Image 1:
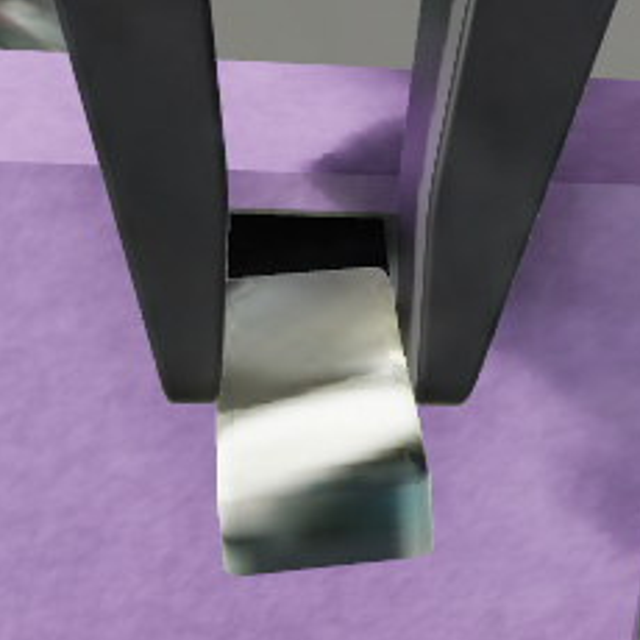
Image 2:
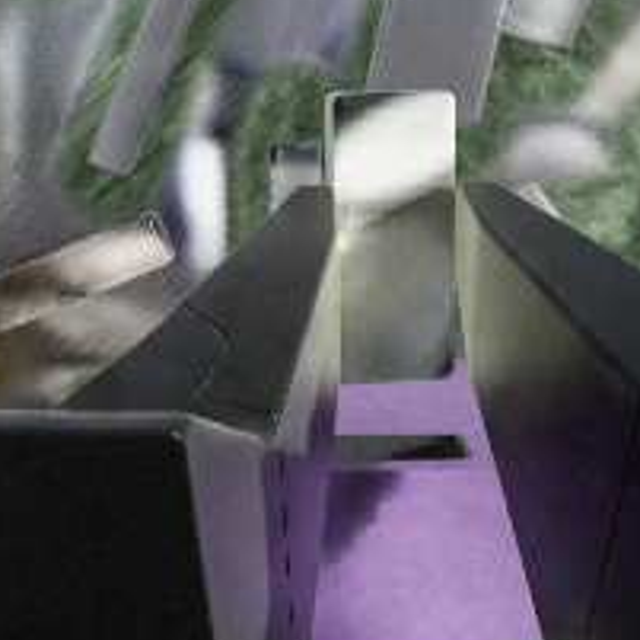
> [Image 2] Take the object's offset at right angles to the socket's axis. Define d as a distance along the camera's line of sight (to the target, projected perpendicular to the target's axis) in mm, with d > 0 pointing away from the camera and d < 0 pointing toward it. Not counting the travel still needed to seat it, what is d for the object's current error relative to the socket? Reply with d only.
-2
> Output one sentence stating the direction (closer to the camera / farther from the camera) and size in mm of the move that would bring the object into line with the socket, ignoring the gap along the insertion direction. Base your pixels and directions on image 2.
Move it 2 mm farther from the camera.
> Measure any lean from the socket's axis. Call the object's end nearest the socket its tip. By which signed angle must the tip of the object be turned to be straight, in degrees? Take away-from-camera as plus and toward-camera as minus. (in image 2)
-5°
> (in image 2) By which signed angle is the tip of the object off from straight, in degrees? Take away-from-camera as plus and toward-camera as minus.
+5°
